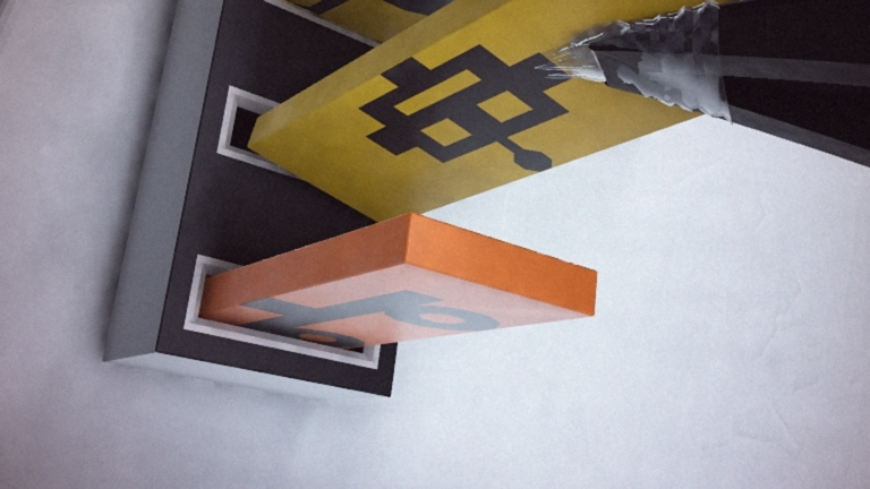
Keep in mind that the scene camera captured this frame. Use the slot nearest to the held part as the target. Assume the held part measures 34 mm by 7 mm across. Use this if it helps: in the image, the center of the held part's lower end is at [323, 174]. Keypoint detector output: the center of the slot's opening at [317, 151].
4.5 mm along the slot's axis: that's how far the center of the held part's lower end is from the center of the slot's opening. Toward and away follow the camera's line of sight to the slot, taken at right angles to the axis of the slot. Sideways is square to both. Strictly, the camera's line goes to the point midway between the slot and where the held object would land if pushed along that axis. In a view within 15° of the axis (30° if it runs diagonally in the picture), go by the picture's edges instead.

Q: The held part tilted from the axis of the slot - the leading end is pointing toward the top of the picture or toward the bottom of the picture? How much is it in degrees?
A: 0.4° down
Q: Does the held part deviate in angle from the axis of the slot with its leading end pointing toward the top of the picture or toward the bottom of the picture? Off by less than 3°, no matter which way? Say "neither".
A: neither
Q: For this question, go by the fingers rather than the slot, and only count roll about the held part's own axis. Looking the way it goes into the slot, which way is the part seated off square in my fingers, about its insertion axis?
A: Clockwise
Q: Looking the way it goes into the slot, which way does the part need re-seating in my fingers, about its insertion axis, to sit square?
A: Counterclockwise
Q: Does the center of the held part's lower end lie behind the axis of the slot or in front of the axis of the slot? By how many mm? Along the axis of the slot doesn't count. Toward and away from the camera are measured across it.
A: 3.9 mm in front
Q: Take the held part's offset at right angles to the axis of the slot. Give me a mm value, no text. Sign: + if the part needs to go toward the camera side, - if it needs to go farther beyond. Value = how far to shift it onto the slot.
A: -3.9
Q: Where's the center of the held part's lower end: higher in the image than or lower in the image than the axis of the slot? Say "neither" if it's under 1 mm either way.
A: Lower
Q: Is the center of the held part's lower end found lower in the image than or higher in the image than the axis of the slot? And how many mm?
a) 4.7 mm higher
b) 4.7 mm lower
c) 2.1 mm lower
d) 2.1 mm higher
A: b
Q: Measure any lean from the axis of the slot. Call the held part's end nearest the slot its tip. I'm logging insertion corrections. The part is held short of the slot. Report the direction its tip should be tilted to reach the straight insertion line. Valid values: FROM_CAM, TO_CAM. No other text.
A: FROM_CAM
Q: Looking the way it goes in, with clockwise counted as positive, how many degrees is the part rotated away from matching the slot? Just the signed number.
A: +11.3
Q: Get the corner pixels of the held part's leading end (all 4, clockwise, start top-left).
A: [257, 116], [394, 198], [385, 227], [245, 147]
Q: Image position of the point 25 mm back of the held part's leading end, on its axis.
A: [400, 139]
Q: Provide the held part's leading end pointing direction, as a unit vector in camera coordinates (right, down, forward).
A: [-0.63, 0.19, 0.75]
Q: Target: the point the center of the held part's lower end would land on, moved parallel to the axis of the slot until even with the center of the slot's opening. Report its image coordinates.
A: [313, 179]
